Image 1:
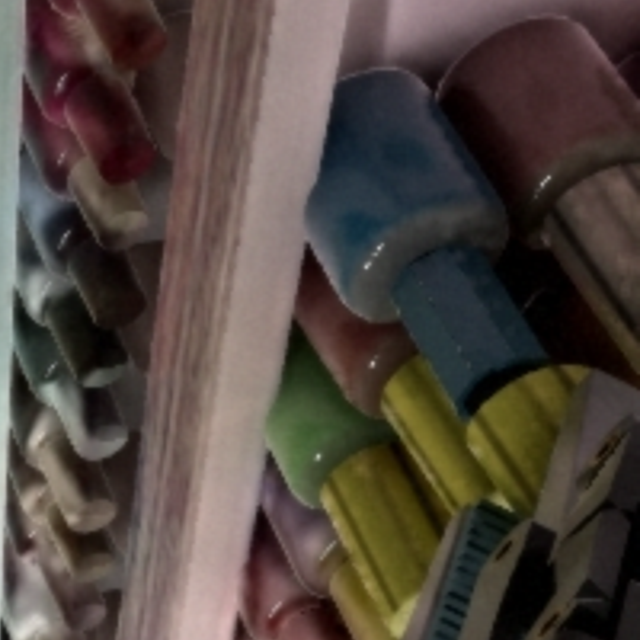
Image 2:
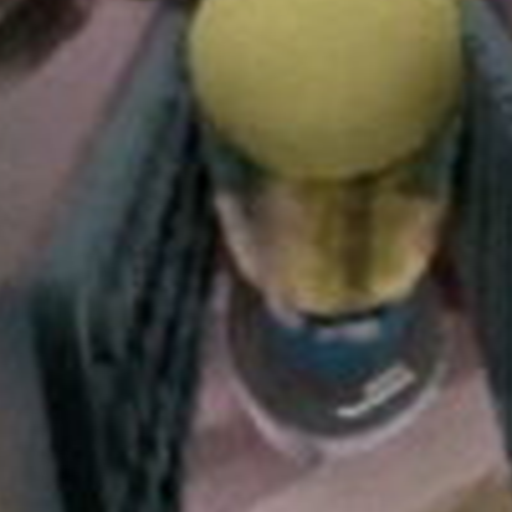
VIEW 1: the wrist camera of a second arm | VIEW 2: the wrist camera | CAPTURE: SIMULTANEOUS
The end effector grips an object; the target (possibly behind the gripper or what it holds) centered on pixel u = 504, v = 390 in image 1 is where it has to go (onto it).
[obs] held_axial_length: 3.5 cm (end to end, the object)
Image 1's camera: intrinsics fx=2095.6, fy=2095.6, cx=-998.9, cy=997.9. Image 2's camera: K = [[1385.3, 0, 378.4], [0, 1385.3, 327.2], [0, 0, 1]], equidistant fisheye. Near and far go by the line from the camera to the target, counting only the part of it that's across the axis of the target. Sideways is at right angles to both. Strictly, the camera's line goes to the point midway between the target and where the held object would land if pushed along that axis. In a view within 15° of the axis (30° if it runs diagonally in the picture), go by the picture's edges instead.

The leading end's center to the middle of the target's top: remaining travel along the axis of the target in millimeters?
5 mm
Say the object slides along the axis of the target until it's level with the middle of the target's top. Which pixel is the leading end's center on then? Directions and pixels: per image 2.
(332, 223)
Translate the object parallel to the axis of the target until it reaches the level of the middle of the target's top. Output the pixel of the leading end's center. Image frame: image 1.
(518, 391)
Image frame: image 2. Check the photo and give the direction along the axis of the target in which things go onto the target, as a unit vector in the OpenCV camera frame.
[-0.04, 0.19, 0.98]
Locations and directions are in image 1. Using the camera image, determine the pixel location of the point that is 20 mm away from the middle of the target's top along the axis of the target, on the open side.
(550, 466)
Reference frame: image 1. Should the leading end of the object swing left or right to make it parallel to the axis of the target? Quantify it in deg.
Right, 3 deg
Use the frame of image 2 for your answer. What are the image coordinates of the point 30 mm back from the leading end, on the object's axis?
(327, 76)
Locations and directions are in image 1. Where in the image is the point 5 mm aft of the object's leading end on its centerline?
(543, 428)
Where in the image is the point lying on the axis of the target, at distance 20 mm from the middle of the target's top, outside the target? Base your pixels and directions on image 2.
(338, 191)
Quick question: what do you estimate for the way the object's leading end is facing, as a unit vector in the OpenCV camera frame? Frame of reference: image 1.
[-0.08, -0.83, 0.56]
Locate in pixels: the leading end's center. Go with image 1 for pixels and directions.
(530, 409)
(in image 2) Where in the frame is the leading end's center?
(332, 209)
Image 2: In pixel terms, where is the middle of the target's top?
(337, 249)
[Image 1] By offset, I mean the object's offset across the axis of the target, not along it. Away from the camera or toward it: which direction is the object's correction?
Toward the camera.
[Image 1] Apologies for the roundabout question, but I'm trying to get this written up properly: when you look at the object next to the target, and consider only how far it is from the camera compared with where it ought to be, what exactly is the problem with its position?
It's too far from the camera
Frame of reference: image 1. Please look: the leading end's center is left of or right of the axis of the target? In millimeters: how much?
Right, 2 mm
